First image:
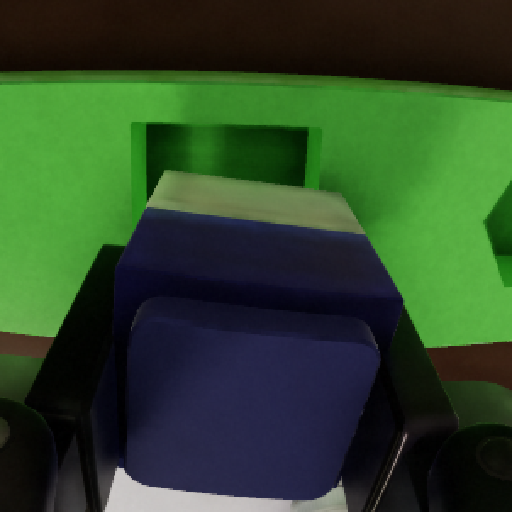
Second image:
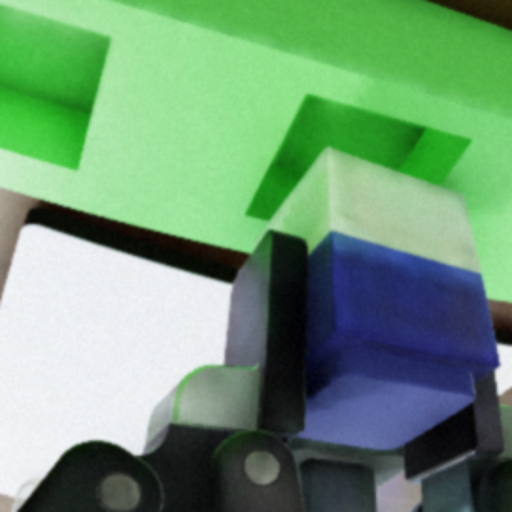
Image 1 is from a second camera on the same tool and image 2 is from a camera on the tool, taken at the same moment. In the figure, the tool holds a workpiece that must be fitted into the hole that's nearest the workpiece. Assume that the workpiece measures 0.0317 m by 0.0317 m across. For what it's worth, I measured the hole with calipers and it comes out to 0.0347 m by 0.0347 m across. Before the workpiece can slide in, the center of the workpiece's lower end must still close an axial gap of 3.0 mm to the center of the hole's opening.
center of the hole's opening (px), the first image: (223, 216)
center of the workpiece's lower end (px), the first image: (241, 261)
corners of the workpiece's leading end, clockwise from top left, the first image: (164, 168), (341, 192), (308, 340), (150, 321)
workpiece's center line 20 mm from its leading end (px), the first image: (242, 318)
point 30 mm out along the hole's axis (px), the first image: (219, 291)
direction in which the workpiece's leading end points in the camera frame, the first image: [0.04, -0.28, 0.96]
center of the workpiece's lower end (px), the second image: (356, 219)
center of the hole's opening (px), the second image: (355, 180)
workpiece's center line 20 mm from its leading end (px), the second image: (363, 301)
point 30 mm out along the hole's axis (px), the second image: (369, 306)
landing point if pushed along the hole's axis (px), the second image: (355, 208)
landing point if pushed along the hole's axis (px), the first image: (241, 255)

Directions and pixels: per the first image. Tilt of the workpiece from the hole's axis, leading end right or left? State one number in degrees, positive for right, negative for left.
0

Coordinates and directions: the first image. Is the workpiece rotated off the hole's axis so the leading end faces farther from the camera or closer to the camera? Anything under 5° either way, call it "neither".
neither

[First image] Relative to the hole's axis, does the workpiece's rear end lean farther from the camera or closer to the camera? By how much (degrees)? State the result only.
1° farther

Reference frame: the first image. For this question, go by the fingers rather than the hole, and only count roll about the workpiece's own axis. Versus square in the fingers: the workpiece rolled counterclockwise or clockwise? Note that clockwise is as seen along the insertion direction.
clockwise

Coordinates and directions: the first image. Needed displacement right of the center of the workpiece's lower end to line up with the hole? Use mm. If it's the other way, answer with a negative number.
-3.3

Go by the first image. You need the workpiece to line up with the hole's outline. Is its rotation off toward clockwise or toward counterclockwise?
It's off toward clockwise.

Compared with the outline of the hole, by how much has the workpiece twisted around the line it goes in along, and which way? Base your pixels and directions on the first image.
Clockwise, 6°.

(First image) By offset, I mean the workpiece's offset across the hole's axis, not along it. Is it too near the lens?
No

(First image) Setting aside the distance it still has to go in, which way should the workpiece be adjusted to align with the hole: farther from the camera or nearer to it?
Nearer

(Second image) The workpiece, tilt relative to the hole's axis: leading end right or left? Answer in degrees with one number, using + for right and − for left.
1
